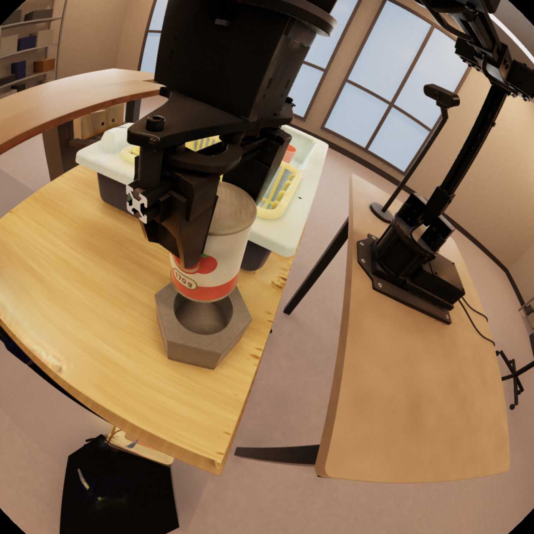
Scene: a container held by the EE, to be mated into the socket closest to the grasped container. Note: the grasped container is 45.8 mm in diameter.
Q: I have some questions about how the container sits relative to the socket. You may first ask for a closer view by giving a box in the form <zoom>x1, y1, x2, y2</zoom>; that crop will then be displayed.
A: <zoom>100, 230, 250, 380</zoom>
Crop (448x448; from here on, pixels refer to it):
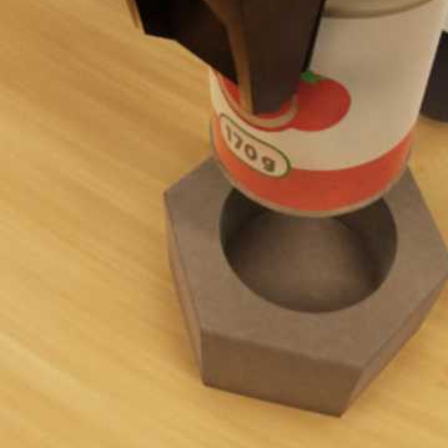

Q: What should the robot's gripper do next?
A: Tilt the container's tail end 4 deg to the right, pivoting on its lower end. Shift the container 4.8 mm to the right and 3.0 mm nearer to the camera. Then push it straight in.
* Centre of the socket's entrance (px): (309, 230)
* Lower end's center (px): (311, 131)
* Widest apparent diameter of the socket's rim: 180 px
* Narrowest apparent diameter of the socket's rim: 153 px
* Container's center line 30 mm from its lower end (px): (322, 36)
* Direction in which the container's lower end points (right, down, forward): [-0.26, 0.63, 0.73]
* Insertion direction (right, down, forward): [-0.32, 0.63, 0.70]
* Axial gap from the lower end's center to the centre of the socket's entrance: 37.0 mm
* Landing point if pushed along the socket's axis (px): (293, 217)
